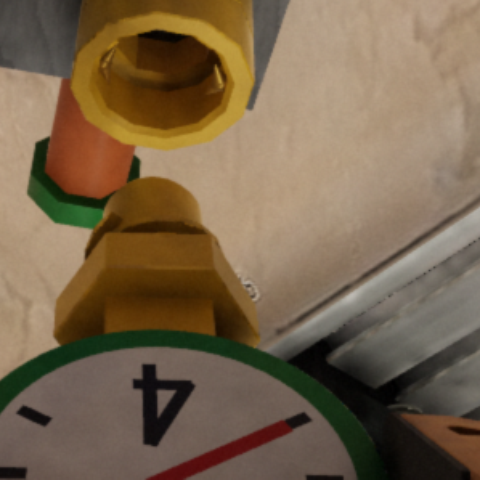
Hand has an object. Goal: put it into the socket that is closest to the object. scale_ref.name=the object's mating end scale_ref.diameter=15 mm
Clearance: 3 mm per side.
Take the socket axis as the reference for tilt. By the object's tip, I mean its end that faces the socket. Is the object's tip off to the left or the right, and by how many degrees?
The left, 3°

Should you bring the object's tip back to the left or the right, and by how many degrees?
The right, 3°

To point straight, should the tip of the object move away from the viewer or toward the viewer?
toward

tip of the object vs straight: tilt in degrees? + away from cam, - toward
+12°

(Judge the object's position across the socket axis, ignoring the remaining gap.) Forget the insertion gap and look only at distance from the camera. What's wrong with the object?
Too far from the camera.
